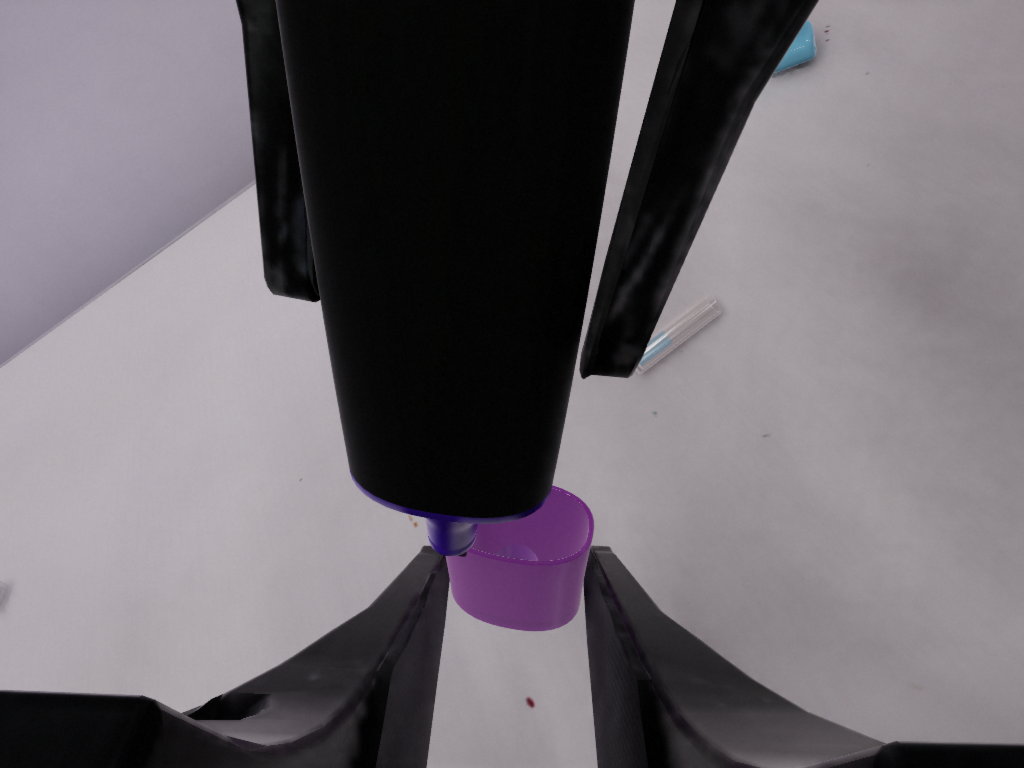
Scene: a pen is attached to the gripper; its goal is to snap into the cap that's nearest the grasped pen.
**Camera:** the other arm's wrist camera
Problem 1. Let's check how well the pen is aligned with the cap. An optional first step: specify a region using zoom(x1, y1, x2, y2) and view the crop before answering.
zoom(200, 238, 730, 768)
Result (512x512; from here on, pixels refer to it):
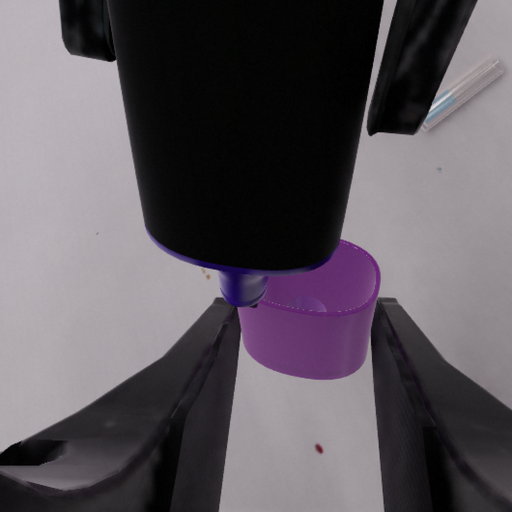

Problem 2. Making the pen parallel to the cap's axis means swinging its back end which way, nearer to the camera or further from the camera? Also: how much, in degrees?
further, 1 degree

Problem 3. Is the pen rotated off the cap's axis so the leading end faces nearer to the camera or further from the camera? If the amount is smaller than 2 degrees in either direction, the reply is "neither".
neither

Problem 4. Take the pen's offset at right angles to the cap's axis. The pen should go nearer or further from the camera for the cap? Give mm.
Further, 6.6 mm.

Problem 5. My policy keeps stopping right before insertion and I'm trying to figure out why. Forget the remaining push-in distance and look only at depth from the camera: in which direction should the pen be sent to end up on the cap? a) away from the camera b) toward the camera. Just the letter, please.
a
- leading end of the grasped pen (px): (244,303)
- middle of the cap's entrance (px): (305,270)
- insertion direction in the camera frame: [0.00, 0.64, 0.77]
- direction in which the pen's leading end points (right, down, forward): [-0.07, 0.63, 0.77]
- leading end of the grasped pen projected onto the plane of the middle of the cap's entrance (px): (244,309)
